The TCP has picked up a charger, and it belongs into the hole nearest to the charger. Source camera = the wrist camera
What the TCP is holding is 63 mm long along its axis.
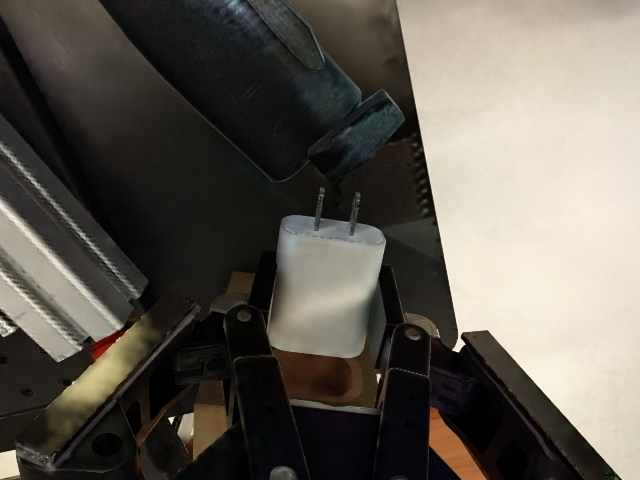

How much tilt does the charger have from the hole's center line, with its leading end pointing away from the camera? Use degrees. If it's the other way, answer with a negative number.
-7
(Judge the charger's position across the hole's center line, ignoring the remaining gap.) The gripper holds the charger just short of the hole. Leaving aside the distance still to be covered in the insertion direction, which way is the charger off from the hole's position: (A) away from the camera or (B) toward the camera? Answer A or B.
A
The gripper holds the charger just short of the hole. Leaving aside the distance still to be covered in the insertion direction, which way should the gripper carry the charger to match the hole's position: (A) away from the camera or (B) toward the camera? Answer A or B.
B
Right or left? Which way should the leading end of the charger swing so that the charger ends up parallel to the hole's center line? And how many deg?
right, 1 degree
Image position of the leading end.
[314, 338]
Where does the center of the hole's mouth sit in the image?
[303, 371]
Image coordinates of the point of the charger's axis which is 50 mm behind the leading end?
[334, 222]
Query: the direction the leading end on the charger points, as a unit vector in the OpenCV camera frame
[-0.15, 0.92, 0.36]
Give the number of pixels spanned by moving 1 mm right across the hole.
2.5
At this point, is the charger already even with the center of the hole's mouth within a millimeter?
no
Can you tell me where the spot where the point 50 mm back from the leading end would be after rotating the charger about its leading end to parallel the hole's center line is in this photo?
[331, 228]
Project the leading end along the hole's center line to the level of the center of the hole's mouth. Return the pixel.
[310, 366]
